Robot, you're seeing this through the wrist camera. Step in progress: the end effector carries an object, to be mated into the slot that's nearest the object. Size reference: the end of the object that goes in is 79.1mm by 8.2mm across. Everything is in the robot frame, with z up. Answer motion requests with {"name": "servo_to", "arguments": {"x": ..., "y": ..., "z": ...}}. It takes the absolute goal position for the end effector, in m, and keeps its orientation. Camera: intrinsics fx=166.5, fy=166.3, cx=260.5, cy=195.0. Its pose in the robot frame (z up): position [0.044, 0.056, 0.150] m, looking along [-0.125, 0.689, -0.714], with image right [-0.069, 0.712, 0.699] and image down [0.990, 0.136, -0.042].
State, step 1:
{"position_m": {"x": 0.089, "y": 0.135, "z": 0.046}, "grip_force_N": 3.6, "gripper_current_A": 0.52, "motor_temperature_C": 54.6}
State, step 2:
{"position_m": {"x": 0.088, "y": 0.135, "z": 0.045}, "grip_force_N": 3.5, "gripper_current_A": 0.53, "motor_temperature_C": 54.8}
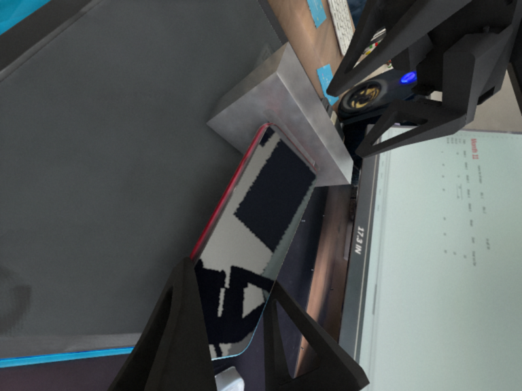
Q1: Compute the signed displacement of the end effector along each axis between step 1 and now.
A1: {"x": -0.001, "y": 0.000, "z": -0.001}
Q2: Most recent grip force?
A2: 3.5 N
